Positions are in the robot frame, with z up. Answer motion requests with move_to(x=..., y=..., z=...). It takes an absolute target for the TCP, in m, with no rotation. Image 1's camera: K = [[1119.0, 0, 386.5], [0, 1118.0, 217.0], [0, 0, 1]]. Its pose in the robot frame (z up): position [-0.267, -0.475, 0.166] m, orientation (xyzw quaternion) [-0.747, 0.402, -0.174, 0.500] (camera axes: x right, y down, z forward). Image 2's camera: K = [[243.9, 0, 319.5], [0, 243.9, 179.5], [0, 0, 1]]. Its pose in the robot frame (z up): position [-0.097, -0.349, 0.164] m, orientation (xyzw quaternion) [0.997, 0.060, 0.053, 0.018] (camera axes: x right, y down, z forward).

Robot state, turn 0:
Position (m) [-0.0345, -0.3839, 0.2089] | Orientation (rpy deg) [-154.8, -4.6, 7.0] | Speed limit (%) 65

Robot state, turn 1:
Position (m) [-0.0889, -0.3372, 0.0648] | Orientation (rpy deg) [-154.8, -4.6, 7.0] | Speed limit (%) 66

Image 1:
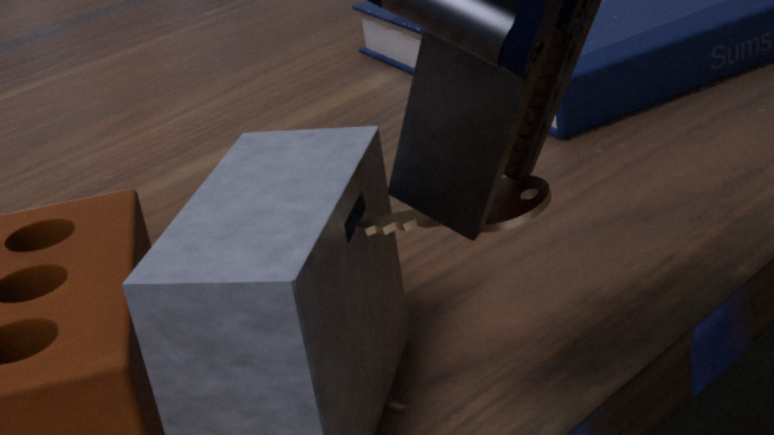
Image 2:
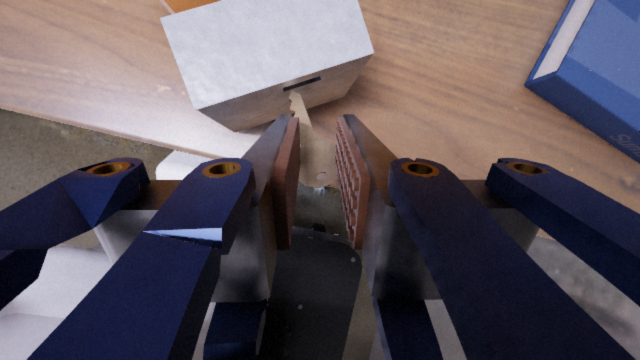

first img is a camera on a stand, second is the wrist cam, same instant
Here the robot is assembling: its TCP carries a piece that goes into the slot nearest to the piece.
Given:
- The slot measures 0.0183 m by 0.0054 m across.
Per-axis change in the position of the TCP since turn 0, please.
[-0.0544, 0.0467, -0.1441]
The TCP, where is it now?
[-0.0889, -0.3372, 0.0648]
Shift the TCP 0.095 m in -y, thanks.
move_to(x=-0.0889, y=-0.4322, z=0.0648)
